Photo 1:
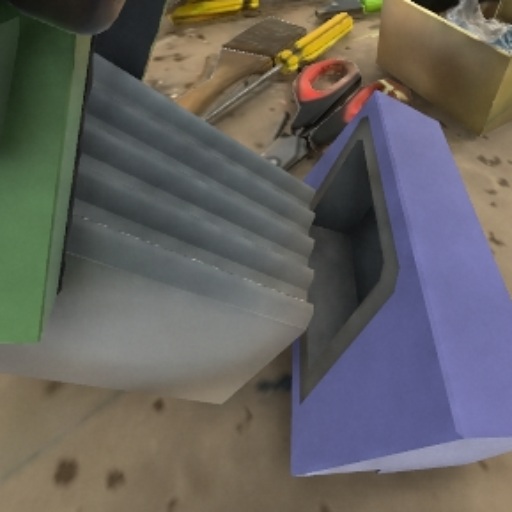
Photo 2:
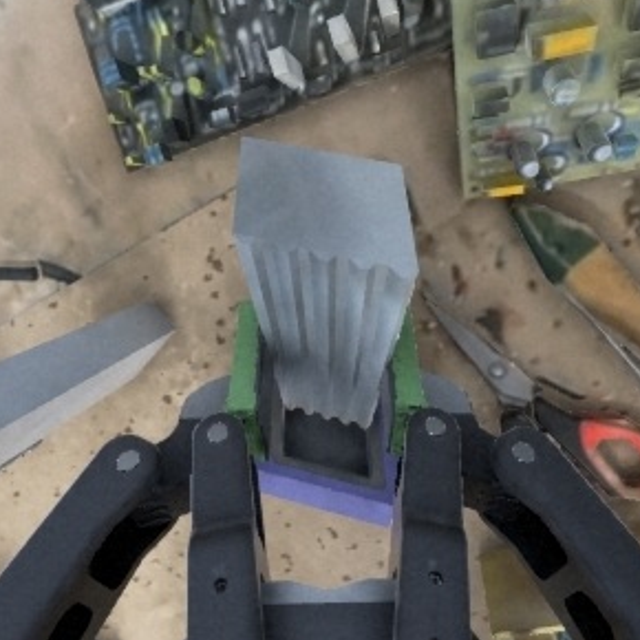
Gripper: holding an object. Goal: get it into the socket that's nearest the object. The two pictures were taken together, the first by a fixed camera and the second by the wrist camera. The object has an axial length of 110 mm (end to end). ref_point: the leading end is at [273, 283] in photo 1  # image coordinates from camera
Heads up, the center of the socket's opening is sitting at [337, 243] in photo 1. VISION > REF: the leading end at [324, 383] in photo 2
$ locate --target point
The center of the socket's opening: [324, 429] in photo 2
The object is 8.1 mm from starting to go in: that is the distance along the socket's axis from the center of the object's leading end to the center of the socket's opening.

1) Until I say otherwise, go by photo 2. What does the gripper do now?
Swing the object's back end 14.2° farther from the camera, pivoting on its leading end. Shift the object 15.9 mm closer to the camera. Then guide it straight in.
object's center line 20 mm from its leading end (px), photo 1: [193, 252]
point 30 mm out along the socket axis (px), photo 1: [198, 207]
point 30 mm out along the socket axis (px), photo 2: [325, 388]
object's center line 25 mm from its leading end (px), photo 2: [324, 361]
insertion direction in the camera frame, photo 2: [-0.02, 0.71, 0.71]
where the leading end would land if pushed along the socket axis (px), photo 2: [324, 394]
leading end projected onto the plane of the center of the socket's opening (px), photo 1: [304, 289]

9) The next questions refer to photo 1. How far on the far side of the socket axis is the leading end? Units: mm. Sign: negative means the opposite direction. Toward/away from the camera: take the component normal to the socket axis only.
11.1
